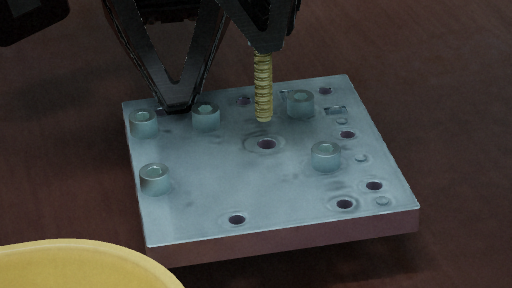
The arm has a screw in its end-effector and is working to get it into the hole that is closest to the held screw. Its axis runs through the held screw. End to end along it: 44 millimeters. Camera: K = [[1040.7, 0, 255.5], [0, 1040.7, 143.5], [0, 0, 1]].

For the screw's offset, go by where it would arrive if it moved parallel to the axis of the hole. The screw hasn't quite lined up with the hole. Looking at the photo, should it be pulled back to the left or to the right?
It should be pulled back to the right.
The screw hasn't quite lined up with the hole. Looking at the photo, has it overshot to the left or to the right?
It has overshot to the left.
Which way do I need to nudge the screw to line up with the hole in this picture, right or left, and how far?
Right, 1.2 mm
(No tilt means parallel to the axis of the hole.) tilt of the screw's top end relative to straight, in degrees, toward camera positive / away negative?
-6°
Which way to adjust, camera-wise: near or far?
Near.
